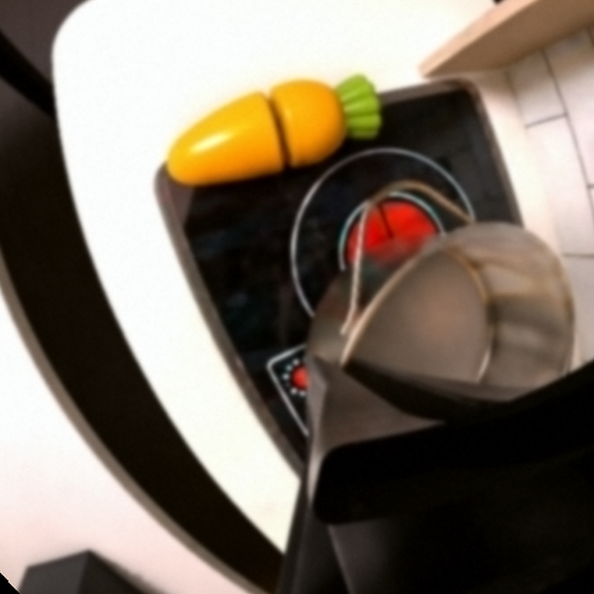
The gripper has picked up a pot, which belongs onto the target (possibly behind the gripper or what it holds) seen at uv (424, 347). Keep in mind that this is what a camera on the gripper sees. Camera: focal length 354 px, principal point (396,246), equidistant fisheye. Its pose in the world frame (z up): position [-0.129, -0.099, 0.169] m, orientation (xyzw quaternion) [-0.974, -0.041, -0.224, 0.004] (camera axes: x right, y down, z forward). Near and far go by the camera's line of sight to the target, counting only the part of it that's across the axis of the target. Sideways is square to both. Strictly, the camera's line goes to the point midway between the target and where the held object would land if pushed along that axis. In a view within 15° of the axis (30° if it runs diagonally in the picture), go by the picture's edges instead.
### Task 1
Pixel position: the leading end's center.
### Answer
(411,346)

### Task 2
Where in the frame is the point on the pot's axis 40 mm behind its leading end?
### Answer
(465,375)

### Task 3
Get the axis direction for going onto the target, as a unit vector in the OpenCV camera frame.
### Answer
[-0.44, -0.01, 0.90]

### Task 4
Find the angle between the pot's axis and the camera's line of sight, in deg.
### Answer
37.8 deg

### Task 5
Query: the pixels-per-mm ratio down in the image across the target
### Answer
1.8

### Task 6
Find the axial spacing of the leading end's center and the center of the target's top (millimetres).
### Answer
18 mm

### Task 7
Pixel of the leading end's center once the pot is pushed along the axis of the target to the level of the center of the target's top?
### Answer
(395,337)

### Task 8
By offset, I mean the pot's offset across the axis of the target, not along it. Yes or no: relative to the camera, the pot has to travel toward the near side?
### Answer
No

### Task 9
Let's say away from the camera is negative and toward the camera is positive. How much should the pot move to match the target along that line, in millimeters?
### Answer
-20 mm

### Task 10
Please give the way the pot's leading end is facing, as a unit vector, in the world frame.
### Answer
[-0.08, 0.05, -1.00]

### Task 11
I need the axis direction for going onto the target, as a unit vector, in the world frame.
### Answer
[0.00, 0.00, -1.00]

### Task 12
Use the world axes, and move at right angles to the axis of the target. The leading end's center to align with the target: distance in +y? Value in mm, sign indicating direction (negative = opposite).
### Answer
-7

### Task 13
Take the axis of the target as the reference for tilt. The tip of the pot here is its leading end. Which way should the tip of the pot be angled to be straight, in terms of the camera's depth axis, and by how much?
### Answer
Away from the camera, 5.1°

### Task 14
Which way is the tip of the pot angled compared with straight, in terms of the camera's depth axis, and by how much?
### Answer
Toward the camera, 5.1°
